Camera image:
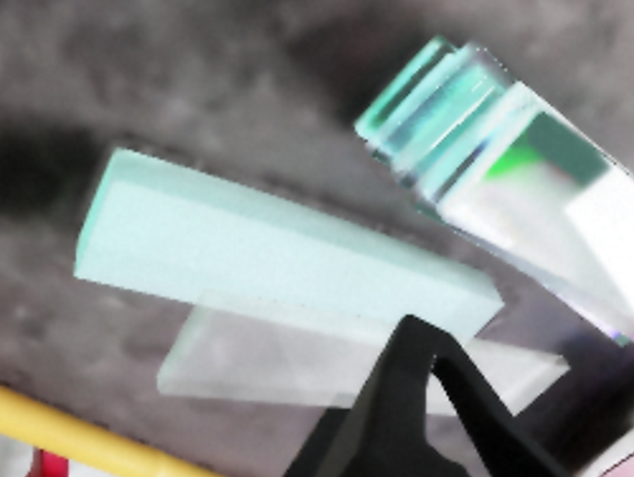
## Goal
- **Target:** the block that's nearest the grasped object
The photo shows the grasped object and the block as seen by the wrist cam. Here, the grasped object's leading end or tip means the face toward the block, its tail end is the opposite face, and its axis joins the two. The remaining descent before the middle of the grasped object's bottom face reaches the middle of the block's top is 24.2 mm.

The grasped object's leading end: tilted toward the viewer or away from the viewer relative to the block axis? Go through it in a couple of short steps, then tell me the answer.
Leading end at (395, 363)
10 mm back along its center line: (409, 394)
If it were straight, that would be at (406, 393)
The difference has a component of 1.8 px away from the viewer
At about 2.22 px/mm, that's 1.8 / 2.22 = 0.8 mm
Its tail end leans asin(0.8 / 10) = 5° that way, so its leading end points toward the viewer
So: Toward
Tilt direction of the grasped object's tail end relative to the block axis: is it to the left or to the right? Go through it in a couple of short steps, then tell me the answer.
Leading end at (395, 363)
10 mm back along its center line: (409, 394)
If it were straight, that would be at (406, 393)
The difference has a component of 2.6 px to the right
At about 4.04 px/mm, that's 2.6 / 4.04 = 0.6 mm
Its tail end leans asin(0.6 / 10) = 3° that way, so its leading end points to the left
So: Right
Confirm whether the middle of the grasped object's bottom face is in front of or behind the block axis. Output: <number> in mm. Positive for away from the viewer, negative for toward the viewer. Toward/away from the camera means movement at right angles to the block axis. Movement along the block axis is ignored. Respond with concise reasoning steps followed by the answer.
Leading end at (395, 363), block at (313, 288)
Gap along the axis ≈ 24.2 mm
Pushed straight on, it lands at (370, 297)
Its miss has a component of 26.2 px away from the viewer
Scale that way ≈ 2.52 px/mm
Offset = 26.2 / 2.52 = 10.4 mm
So: 10.4
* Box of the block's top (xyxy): [72, 176, 506, 365]
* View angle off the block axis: 45 degrees
